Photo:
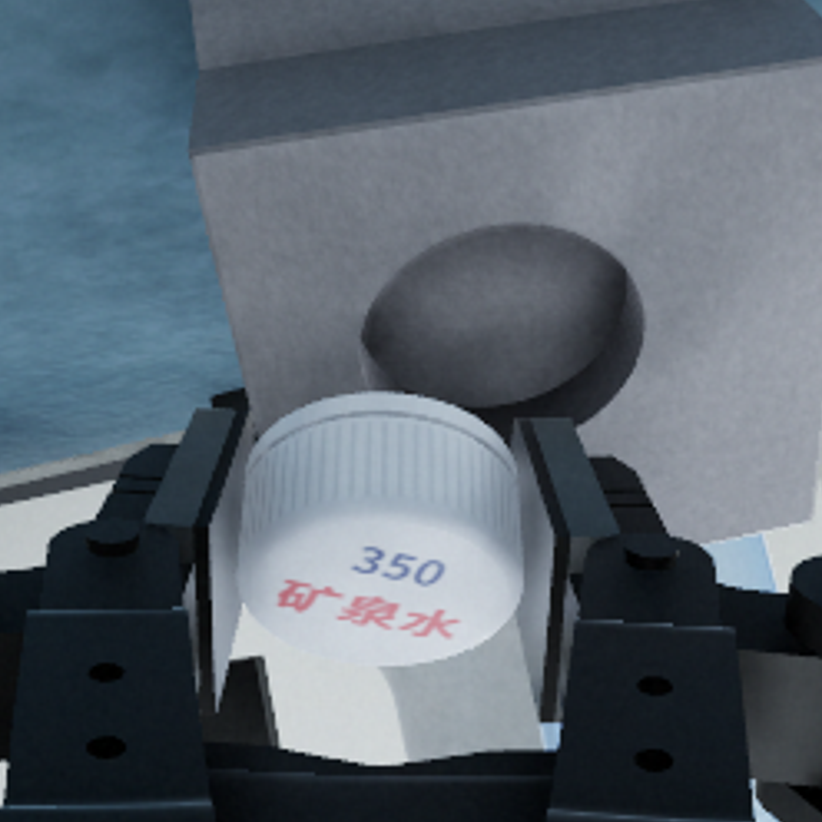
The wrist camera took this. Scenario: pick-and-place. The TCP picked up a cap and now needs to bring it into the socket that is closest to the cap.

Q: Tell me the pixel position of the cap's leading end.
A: (381, 484)
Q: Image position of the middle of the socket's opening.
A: (504, 345)
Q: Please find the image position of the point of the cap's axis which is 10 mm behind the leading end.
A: (380, 549)
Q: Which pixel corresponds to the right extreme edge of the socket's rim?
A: (644, 319)
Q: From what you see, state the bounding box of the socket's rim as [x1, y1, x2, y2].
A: [360, 223, 644, 452]
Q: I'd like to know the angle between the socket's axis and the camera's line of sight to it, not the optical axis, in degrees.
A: 39
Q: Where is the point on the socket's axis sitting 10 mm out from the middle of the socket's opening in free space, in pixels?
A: (516, 393)
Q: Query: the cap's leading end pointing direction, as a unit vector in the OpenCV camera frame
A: [-0.01, -0.56, 0.83]
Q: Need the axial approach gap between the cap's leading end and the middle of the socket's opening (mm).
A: 20.4
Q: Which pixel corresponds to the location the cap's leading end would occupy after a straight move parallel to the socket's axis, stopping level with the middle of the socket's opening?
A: (370, 379)
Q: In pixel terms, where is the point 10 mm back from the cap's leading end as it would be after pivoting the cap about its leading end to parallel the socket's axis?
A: (388, 543)
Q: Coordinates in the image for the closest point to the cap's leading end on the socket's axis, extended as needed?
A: (529, 447)
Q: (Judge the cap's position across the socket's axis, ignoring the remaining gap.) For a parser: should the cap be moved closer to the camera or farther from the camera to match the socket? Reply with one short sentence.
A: It should be moved closer to the camera.
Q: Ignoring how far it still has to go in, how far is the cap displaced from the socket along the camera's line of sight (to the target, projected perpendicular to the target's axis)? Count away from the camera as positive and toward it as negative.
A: +1.7 mm
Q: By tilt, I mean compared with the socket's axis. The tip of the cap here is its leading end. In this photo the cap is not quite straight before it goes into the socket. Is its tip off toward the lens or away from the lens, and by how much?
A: Toward the lens, 5°
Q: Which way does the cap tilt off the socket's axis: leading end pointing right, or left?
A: right
